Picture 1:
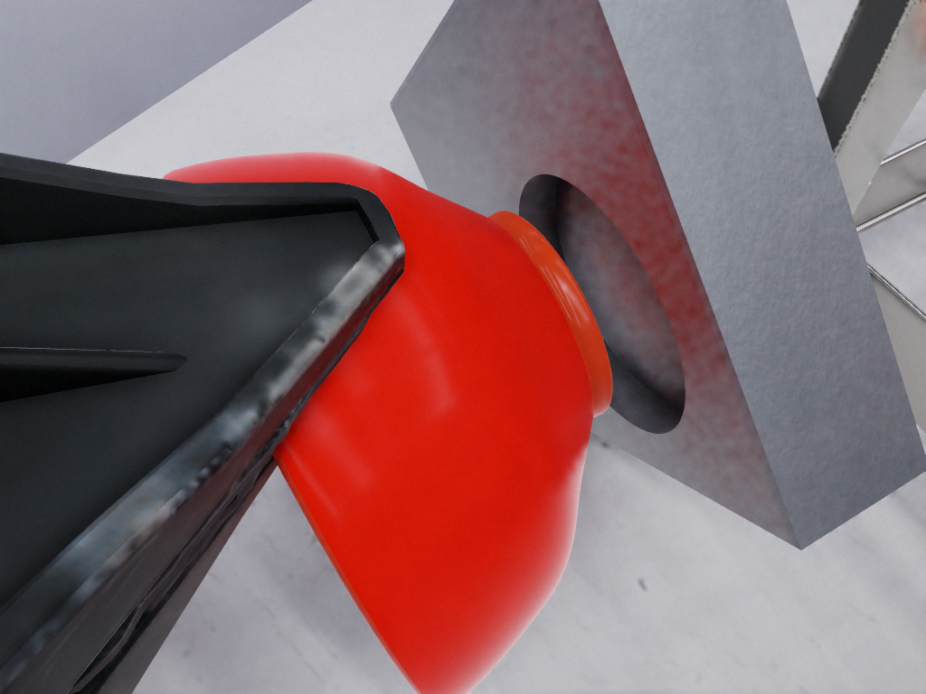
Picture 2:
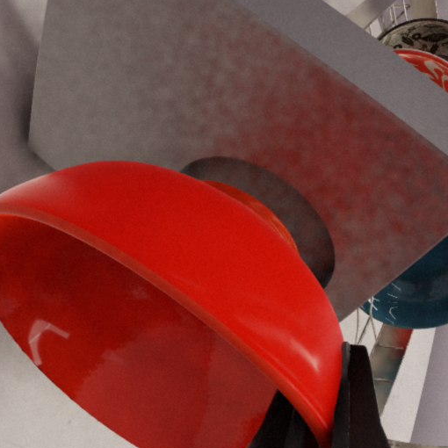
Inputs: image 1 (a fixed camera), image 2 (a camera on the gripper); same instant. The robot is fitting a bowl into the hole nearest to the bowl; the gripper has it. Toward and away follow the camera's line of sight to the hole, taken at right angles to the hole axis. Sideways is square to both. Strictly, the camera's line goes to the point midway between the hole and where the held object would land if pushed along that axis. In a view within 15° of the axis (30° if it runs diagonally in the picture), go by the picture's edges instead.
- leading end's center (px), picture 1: [548, 312]
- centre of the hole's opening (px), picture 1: [591, 308]
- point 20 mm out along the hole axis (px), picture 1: [512, 349]
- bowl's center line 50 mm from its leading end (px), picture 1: [343, 420]
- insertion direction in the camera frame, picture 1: [0.88, -0.45, 0.17]
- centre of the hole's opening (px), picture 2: [247, 236]
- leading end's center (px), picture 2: [230, 243]
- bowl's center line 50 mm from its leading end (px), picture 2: [141, 362]
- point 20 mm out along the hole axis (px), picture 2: [217, 277]
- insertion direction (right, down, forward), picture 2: [0.39, -0.57, 0.73]
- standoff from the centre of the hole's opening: 8.4 mm
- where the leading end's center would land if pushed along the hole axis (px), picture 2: [243, 226]
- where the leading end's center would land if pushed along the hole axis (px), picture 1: [581, 296]
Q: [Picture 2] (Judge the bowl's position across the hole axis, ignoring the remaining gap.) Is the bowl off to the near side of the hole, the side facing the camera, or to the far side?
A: near
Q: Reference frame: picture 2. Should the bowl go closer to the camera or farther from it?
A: Farther
